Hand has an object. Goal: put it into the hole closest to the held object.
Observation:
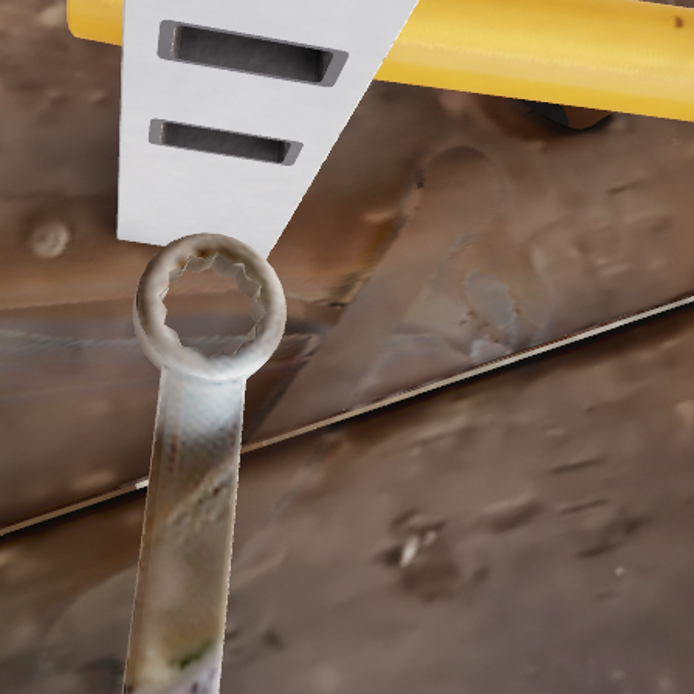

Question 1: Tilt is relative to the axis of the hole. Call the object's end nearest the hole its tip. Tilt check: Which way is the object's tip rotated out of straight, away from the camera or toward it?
The tip is rotated 3° away from the camera.

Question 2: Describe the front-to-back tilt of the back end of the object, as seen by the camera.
Leaning toward the camera

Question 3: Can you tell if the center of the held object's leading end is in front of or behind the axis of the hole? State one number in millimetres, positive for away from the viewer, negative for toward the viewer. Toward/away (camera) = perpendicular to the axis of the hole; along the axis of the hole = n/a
+5.7

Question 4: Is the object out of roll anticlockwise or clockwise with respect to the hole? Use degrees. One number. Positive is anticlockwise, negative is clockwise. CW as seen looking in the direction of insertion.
-3
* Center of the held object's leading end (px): [215, 240]
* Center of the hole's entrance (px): [251, 55]
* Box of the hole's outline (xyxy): [170, 24, 335, 83]
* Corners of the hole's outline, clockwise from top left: [175, 24], [335, 52], [320, 83], [170, 57]
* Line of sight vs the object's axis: 70°
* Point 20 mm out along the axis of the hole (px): [236, 172]
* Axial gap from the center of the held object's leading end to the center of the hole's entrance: 29.2 mm
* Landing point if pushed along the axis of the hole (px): [238, 70]
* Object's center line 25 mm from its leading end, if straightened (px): [193, 406]
